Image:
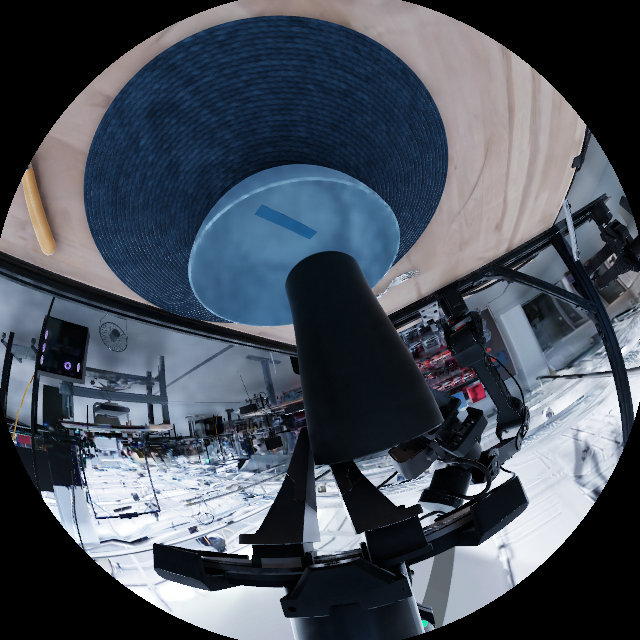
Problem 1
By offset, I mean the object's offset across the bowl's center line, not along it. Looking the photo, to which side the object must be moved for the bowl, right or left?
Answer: Left

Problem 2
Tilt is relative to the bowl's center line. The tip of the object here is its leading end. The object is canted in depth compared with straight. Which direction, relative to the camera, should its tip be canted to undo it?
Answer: Toward the camera

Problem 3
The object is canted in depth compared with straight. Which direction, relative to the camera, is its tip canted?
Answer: Away from the camera

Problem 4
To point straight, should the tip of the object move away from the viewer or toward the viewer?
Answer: toward

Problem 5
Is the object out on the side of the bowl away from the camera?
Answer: Yes

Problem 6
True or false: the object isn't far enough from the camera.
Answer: False

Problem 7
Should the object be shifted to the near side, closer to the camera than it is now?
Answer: Yes
